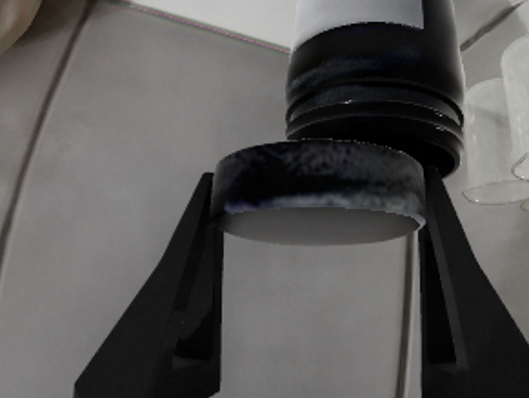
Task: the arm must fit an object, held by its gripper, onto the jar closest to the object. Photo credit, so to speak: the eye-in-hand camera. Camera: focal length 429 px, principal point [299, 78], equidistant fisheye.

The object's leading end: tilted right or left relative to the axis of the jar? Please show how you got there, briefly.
Leading end at [318, 179]
10 mm back along its center line: [318, 209]
If it were straight, that would be at [315, 209]
The difference has a component of 2.4 px right
At about 3.28 px/mm, that's 2.4 / 3.28 = 0.7 mm
Its tail end leans asin(0.7 / 10) = 4° that way, so its leading end points left
=> Left

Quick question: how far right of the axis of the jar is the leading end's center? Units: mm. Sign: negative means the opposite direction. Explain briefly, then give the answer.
Leading end at [318, 179], jar at [373, 167]
Gap along the axis ≈ 6.6 mm
Pushed straight on, it lands at [320, 159]
Its miss has a component of 53.4 px left
Scale that way ≈ 3.09 px/mm
Offset = 53.4 / 3.09 = 17.3 mm
=> -17.3

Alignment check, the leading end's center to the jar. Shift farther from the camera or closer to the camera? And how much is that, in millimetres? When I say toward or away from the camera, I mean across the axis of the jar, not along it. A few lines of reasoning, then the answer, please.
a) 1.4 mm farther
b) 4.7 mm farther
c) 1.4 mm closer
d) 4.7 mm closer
Leading end at [318, 179], jar at [373, 167]
Gap along the axis ≈ 6.6 mm
Pushed straight on, it lands at [320, 159]
Its miss has a component of 4.9 px closer to the camera
Scale that way ≈ 1.05 px/mm
Offset = 4.9 / 1.05 = 4.7 mm
=> b

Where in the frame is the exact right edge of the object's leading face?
[421, 176]

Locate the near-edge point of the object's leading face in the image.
[313, 138]

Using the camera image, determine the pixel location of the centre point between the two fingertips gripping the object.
[318, 176]

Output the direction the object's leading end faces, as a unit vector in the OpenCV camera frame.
[0.03, -0.85, 0.52]
